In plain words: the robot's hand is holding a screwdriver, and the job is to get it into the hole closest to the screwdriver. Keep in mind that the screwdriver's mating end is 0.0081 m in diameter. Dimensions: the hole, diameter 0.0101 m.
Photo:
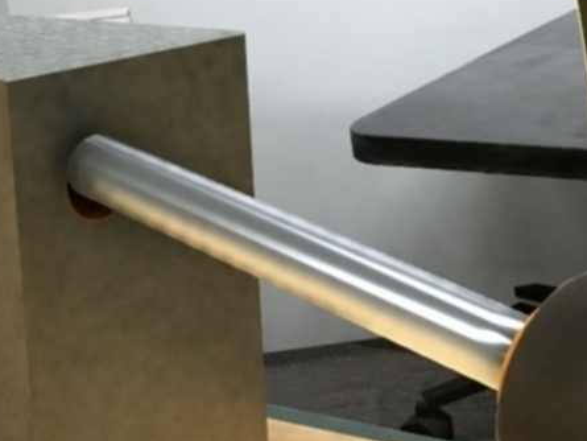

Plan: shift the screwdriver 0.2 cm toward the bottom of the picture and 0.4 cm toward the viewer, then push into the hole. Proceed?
Not yet. That move goes the wrong way. Swing the screwdriver's rear end 10° toward the top of the picture and 3° away from the viewer, pivoting on its leading end. Move the screwdriver 0.2 cm toward the bottom of the picture and 0.4 cm away from the viewer. Then guide it straight in.
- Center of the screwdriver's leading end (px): (91, 163)
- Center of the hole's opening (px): (98, 180)
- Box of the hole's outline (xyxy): [67, 141, 127, 219]
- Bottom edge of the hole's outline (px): (90, 219)
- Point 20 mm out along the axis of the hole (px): (210, 197)
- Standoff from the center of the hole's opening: 0.2 cm
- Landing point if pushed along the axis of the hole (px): (78, 161)
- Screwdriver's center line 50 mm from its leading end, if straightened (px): (403, 208)
